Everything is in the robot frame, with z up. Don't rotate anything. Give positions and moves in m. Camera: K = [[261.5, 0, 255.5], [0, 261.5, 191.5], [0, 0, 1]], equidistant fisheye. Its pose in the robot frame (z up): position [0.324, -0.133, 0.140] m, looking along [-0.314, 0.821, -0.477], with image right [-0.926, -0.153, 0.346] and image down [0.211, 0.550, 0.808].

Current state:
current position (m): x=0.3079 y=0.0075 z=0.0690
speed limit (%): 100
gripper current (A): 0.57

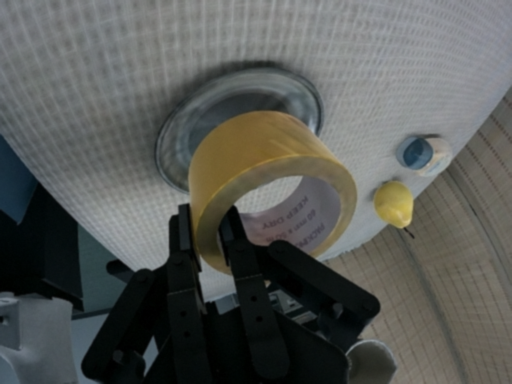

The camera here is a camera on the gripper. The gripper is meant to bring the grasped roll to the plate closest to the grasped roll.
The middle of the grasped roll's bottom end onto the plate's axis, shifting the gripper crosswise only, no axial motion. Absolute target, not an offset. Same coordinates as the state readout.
x=0.3067 y=0.0083 z=0.0690
